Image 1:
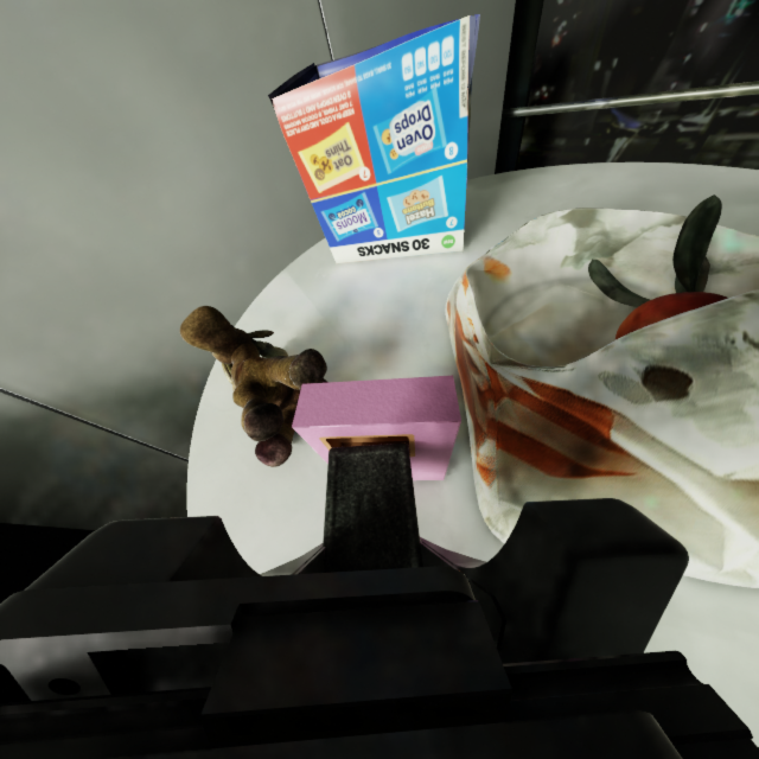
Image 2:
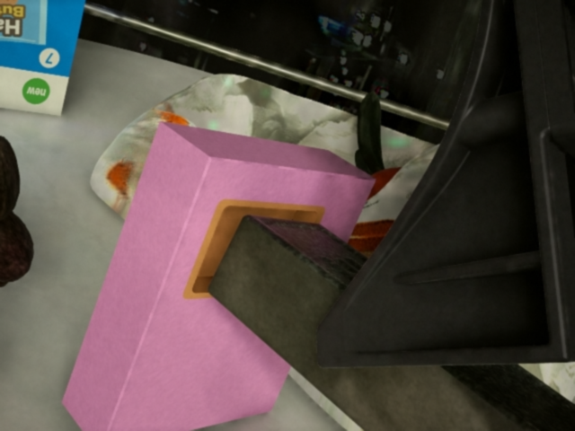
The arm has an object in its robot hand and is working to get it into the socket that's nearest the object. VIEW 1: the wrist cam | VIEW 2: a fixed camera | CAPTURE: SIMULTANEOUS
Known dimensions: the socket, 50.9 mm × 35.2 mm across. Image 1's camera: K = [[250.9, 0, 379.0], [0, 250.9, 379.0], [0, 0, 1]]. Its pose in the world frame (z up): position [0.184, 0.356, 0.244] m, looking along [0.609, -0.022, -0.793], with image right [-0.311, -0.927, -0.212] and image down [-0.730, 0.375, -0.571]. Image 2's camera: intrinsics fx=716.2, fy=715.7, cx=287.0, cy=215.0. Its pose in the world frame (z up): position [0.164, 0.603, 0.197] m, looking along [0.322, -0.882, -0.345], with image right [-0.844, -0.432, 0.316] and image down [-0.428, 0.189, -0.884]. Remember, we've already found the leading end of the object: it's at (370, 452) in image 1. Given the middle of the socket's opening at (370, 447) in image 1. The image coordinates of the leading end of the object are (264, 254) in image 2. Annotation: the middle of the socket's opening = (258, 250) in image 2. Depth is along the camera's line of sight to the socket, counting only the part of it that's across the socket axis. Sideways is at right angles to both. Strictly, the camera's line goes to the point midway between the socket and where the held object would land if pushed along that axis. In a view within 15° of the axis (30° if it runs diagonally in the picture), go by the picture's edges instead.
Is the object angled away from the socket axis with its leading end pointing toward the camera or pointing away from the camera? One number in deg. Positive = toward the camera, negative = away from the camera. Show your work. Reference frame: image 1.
If it were straight, the object would be seen about 71° from end-on
It's seen about 72° from end-on
Its tail end leans 72 - 71 = 1° away from the camera, so its leading end points toward the camera
So: +1
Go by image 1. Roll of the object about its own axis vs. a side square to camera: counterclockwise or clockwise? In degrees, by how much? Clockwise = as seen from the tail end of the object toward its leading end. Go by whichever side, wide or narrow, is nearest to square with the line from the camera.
Counterclockwise, 4°
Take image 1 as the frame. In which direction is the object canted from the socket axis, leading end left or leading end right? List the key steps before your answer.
Leading end at (370, 452)
50 mm back along its center line: (373, 545)
If it were straight, that would be at (366, 545)
The difference has a component of 7.0 px right
At about 1.88 px/mm, that's 7.0 / 1.88 = 3.7 mm
Its tail end leans asin(3.7 / 50) = 4° that way, so its leading end points left
So: Left
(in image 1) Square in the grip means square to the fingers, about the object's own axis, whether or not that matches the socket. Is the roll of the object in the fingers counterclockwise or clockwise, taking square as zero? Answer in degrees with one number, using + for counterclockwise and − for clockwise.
+4
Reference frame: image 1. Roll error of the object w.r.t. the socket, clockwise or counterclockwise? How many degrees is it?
Clockwise, 5°
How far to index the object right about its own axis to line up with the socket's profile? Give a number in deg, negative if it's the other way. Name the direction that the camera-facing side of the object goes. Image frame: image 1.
-5
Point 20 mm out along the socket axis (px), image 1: (368, 479)
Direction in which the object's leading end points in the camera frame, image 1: [-0.05, -0.82, 0.56]
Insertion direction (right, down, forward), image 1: [0.02, -0.81, 0.58]
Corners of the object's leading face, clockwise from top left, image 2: (242, 212), (318, 222), (282, 289), (203, 290)
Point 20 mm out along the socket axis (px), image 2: (293, 278)
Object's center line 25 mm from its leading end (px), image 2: (311, 291)
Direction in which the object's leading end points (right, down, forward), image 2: [-0.68, -0.49, 0.54]
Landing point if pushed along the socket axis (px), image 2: (258, 249)
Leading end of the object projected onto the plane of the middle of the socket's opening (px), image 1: (370, 447)
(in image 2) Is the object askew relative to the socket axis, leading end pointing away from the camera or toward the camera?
Toward
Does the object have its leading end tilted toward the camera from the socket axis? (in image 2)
Yes
